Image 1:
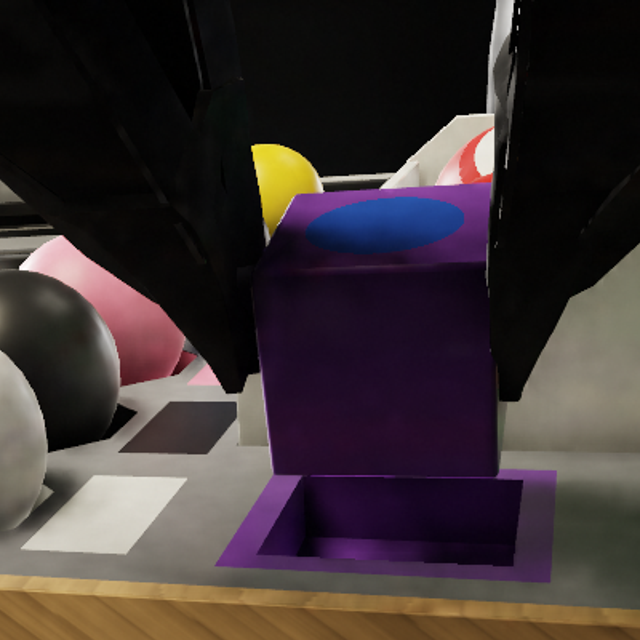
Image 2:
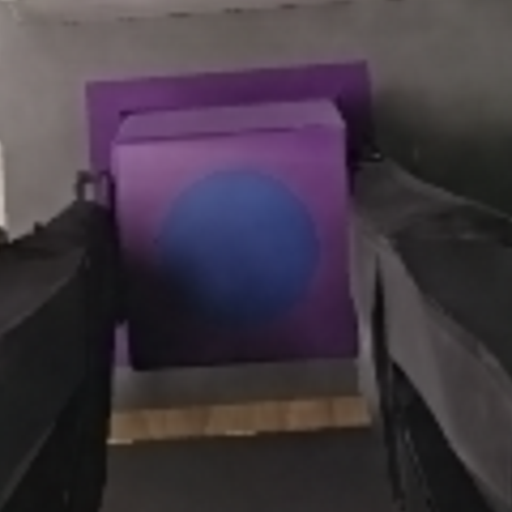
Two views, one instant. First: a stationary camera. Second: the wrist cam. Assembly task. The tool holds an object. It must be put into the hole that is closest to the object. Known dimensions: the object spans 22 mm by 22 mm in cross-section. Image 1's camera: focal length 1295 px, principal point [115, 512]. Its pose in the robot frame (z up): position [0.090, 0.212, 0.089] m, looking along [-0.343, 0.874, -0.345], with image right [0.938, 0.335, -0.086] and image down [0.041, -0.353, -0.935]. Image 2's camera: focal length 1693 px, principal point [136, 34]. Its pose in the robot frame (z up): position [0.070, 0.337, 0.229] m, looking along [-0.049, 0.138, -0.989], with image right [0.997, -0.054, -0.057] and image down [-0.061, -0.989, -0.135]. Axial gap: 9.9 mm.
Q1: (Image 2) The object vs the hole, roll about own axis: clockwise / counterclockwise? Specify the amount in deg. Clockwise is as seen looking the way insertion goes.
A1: counterclockwise, 1°

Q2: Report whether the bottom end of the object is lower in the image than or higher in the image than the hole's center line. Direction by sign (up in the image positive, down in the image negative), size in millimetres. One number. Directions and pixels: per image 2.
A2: 0.2

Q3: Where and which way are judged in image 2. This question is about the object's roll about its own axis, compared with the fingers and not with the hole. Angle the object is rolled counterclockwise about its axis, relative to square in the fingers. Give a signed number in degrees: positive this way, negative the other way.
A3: 1

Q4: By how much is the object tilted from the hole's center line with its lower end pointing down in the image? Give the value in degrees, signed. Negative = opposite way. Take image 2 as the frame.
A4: -12

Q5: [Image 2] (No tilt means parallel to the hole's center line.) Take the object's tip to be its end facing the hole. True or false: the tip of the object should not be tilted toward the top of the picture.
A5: True
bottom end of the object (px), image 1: [395, 426]
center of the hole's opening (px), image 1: [395, 515]
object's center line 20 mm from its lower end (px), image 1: [384, 244]
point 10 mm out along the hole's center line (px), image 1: [394, 426]
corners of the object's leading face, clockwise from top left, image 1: [309, 379], [511, 377], [498, 481], [271, 478]
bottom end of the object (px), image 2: [237, 209]
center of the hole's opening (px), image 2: [236, 214]
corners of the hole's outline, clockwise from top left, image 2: [117, 109], [342, 96], [358, 321], [129, 333]
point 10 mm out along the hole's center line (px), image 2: [236, 211]
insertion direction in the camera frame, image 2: [0.06, 0.14, 0.99]
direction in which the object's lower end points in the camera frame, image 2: [0.06, -0.07, 1.00]
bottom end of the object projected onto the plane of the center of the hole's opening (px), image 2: [236, 212]
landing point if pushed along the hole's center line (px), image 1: [396, 514]

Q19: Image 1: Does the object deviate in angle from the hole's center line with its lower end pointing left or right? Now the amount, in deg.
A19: right, 2°

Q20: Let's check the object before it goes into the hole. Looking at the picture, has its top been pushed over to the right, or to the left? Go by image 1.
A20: Left
